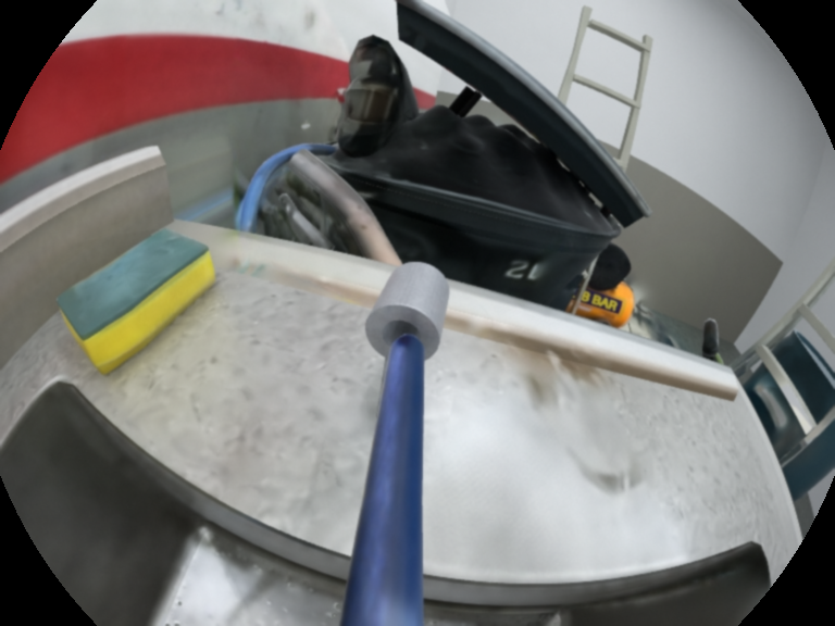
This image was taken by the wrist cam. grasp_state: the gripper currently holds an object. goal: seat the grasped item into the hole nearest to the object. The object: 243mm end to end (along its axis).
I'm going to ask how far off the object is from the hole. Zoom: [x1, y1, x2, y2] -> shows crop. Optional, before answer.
[340, 290, 490, 440]
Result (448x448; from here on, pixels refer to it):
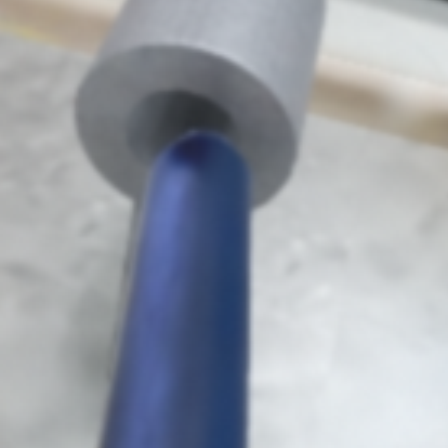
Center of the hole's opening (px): (182, 138)
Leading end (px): (203, 149)
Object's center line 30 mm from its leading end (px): (181, 395)
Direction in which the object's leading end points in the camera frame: [0.04, -0.56, 0.83]
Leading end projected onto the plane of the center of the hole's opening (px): (206, 142)
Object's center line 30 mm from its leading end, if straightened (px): (123, 394)
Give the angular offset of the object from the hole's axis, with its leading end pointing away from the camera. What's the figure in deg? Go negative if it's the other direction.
3.7
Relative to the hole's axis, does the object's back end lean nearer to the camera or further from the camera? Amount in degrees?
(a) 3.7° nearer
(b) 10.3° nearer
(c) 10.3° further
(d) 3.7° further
a
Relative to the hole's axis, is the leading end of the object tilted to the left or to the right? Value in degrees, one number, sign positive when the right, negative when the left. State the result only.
-8.0
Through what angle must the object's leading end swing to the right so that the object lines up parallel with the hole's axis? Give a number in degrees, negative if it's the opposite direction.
8.0
